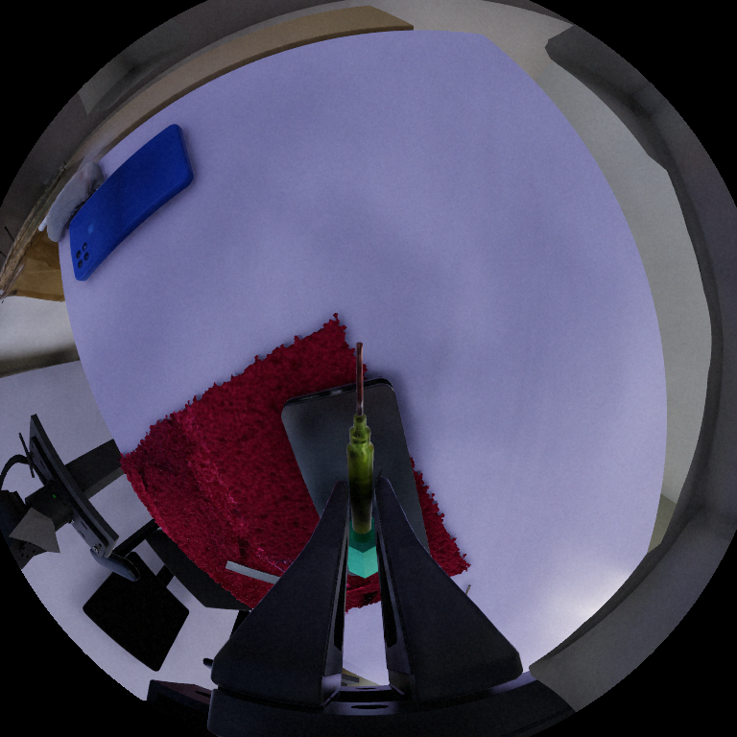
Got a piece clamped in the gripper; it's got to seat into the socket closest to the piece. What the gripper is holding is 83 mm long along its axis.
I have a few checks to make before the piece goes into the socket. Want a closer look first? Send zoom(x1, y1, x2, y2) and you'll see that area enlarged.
zoom(320, 470, 420, 570)
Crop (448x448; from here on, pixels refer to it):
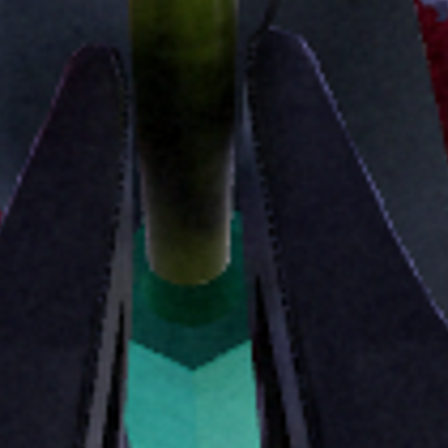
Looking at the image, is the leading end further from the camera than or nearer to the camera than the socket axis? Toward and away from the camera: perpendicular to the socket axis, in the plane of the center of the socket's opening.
nearer
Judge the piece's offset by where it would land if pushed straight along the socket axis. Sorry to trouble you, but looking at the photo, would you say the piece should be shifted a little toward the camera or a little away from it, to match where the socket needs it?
away
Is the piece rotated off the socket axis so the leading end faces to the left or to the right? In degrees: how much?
left, 1 degree
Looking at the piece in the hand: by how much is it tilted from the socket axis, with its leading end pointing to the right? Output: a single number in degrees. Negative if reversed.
-1
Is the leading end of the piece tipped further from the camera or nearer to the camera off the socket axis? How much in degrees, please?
nearer, 6 degrees
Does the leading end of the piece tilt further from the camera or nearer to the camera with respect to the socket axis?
nearer
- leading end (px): [188, 255]
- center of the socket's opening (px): [190, 285]
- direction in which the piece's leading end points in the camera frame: [0.00, 0.91, 0.41]
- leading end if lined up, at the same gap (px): [187, 235]
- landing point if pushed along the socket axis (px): [191, 303]
